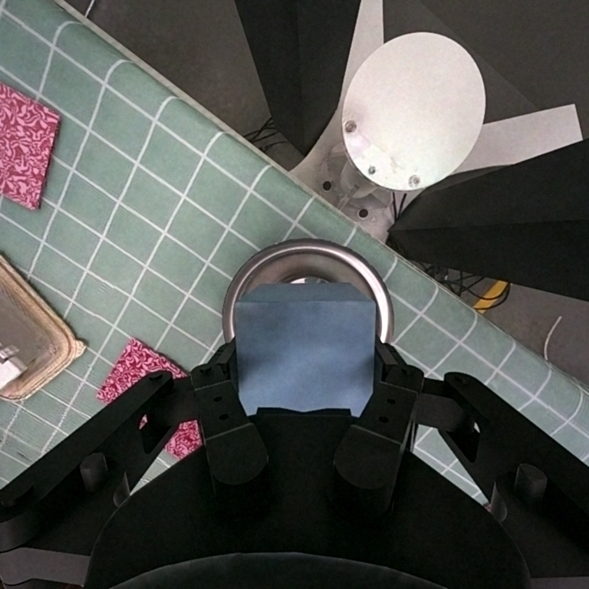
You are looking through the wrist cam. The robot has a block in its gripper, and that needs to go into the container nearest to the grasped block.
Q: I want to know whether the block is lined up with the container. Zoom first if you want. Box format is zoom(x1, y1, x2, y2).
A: zoom(140, 190, 430, 480)
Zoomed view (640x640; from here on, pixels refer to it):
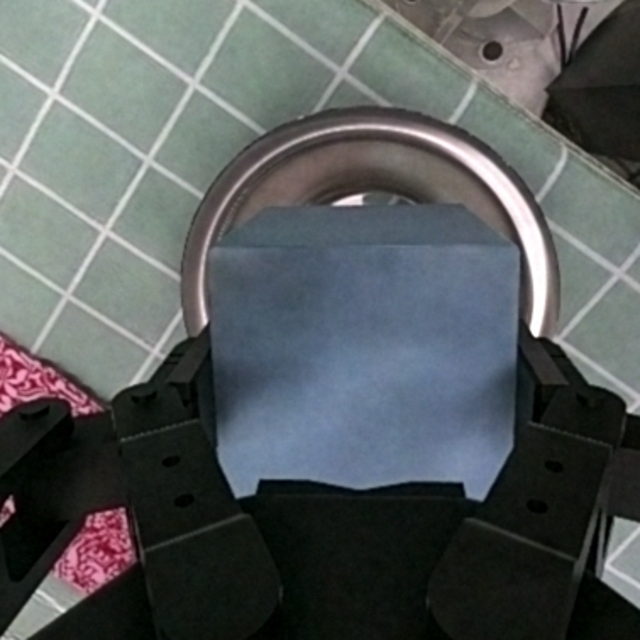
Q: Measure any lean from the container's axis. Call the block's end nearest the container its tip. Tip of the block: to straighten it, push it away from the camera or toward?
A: Toward
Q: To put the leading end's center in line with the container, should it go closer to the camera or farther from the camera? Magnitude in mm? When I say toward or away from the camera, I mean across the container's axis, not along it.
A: 0 mm
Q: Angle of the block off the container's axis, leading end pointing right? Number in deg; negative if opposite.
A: -0.6
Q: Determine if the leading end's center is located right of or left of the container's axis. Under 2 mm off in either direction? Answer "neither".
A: neither
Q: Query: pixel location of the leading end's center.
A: (365,306)
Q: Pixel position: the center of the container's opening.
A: (367,300)
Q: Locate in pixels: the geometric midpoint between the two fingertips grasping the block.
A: (365,351)
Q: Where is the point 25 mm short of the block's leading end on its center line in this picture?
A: (365,332)
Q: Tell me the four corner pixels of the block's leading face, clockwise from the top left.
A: (261,205), (467,202), (463,402), (270,401)
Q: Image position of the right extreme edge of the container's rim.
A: (556,308)
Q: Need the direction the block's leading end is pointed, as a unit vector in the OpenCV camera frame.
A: [0.05, -0.18, 0.98]
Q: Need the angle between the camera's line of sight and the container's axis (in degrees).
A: 20.3
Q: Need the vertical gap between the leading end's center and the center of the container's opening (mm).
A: 6
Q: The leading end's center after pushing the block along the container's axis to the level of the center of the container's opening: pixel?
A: (365,300)
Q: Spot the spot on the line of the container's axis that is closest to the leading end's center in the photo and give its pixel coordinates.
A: (367,306)
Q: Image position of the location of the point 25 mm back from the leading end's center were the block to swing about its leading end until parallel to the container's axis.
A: (364,336)
